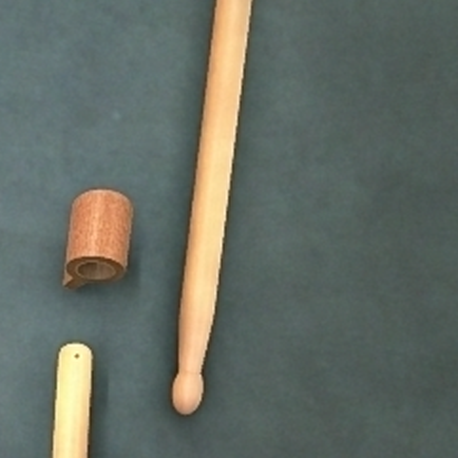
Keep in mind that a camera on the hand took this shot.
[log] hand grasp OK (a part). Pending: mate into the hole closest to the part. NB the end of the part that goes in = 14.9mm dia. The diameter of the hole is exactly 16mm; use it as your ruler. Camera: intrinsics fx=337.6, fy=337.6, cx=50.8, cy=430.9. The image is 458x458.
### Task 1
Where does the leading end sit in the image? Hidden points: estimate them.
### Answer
[76, 345]
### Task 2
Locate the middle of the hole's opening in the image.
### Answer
[95, 271]
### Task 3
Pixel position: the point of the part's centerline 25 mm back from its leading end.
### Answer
[73, 399]
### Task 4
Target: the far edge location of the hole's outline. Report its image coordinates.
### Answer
[93, 278]
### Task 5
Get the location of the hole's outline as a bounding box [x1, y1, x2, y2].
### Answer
[77, 262, 113, 279]
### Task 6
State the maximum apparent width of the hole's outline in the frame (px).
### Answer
36
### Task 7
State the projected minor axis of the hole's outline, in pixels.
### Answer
17
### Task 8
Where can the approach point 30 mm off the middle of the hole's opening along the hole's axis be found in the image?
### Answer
[87, 338]
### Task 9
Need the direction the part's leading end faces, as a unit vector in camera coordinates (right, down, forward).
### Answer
[0.06, -0.99, 0.08]
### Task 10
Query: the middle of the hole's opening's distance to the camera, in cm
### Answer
16.7 cm
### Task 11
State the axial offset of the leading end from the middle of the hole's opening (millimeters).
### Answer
32.9
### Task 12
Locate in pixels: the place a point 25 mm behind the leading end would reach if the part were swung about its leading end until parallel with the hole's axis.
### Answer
[69, 400]
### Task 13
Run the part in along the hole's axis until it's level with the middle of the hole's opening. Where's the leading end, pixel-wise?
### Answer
[84, 271]
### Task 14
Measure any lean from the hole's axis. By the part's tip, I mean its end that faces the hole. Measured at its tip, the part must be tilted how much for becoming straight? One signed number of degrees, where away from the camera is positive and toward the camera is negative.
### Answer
-6°
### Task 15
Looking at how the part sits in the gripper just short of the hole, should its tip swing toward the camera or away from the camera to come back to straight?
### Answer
Its tip should swing 6° toward the camera.
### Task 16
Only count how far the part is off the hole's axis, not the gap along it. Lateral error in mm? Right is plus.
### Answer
-4.6 mm
